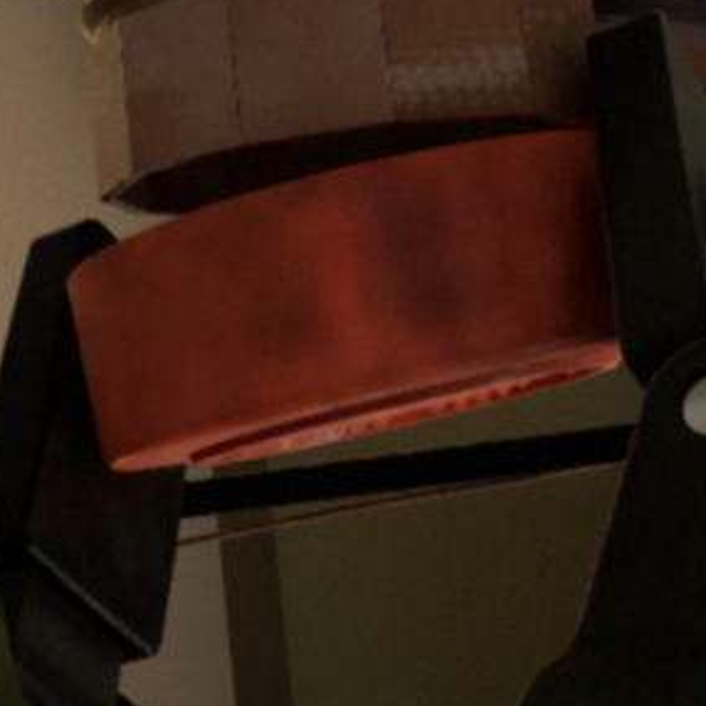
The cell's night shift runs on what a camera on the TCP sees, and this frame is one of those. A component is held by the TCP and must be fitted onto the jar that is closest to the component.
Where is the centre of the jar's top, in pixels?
(361, 171)
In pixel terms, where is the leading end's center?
(366, 218)
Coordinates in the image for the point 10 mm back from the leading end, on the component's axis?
(390, 323)
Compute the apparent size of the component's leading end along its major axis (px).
608
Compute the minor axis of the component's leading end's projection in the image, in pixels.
96
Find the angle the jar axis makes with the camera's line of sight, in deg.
81
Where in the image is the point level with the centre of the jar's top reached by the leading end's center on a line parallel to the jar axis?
(359, 165)
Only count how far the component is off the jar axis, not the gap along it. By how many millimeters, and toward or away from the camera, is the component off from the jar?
4 mm toward the camera.
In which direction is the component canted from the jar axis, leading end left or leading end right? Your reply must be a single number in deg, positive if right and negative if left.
-6
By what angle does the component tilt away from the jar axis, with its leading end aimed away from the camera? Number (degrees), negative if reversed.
+2
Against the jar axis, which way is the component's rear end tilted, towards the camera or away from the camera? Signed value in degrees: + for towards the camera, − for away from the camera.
+2
